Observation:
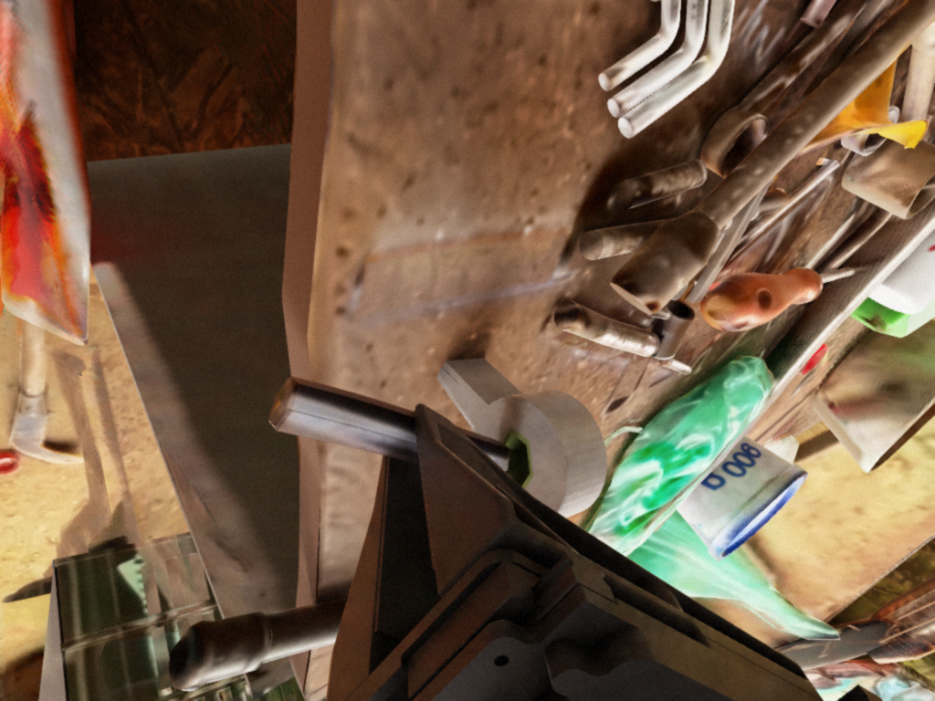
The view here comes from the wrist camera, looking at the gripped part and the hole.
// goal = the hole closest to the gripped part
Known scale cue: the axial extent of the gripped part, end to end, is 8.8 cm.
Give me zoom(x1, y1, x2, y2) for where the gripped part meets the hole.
zoom(460, 410, 560, 510)
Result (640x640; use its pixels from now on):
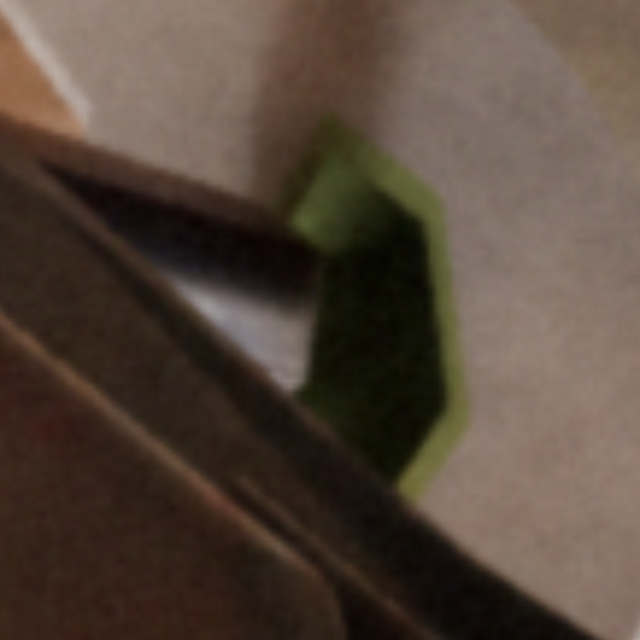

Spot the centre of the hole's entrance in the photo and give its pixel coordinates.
(353, 335)

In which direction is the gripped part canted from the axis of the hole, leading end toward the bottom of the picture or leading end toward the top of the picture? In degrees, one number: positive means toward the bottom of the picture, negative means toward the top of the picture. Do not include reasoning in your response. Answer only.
+19.1

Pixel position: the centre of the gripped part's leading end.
(257, 336)

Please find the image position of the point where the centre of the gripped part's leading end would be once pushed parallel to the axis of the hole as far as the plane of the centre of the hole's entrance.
(289, 328)

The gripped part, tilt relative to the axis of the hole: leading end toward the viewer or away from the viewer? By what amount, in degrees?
Away, 10.0°

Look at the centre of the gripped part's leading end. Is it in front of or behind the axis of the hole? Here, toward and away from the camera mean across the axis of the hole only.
Behind

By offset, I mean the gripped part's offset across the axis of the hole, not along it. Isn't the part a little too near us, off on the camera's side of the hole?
No

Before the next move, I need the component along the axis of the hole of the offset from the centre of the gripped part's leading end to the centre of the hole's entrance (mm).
2 mm

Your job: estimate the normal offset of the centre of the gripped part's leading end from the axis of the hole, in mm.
5 mm
